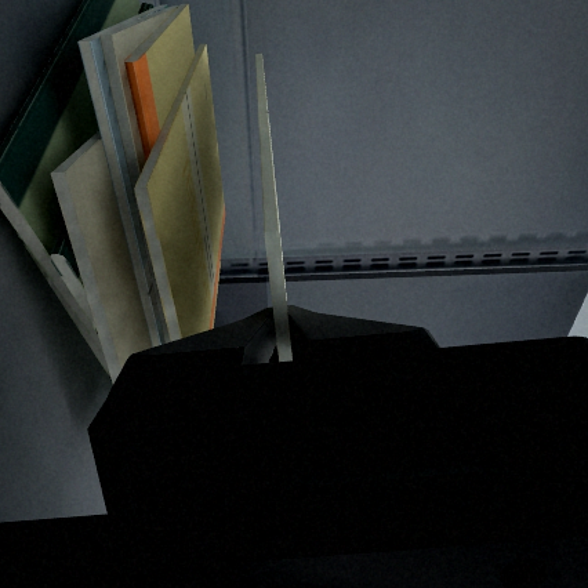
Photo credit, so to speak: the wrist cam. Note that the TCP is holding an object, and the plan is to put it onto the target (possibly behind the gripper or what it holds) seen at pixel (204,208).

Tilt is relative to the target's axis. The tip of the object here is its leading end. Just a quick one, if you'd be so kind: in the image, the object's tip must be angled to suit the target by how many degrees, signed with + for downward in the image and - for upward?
-3°

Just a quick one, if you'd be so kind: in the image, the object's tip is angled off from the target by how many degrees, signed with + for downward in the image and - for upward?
+3°

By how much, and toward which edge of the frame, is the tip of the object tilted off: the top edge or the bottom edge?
3° toward the bottom edge

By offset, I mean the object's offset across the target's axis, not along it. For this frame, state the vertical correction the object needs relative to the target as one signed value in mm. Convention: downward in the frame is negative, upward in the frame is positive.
+11 mm
